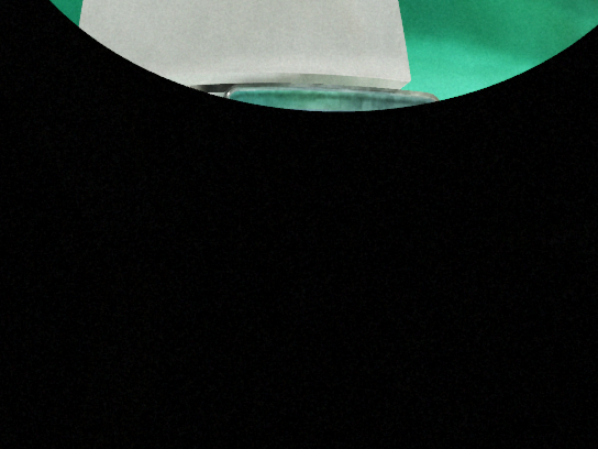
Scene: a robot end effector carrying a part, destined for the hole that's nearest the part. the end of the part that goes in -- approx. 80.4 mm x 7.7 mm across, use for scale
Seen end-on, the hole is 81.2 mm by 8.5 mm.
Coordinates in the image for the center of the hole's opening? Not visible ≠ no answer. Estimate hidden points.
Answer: [247, 87]
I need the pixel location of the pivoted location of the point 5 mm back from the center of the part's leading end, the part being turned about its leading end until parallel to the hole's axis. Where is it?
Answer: [334, 99]
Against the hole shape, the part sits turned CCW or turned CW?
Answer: CCW
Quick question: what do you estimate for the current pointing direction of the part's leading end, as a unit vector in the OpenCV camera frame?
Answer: [0.04, -0.99, -0.13]
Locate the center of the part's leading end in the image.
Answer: [333, 87]
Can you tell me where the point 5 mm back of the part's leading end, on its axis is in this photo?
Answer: [333, 99]
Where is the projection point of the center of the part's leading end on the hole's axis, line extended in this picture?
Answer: [248, 99]
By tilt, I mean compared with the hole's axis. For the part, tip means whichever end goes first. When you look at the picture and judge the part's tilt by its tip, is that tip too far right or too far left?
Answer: The tip is too far right.
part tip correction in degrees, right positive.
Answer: -6
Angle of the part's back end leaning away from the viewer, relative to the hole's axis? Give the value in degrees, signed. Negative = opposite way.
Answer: 1
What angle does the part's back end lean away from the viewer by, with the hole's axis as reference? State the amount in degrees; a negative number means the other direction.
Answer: 1
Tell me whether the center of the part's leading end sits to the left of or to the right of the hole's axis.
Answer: Right
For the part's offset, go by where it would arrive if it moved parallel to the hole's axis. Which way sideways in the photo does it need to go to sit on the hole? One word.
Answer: left
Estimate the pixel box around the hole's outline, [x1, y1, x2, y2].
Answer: [140, 85, 350, 98]
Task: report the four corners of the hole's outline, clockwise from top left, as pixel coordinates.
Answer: [140, 89], [350, 85], [343, 93], [143, 98]
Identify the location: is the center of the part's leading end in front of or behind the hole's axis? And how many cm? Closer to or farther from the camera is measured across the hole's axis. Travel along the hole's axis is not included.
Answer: 0.61 cm in front
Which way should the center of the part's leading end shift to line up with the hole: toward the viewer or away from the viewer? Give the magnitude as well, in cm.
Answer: 0.61 cm away
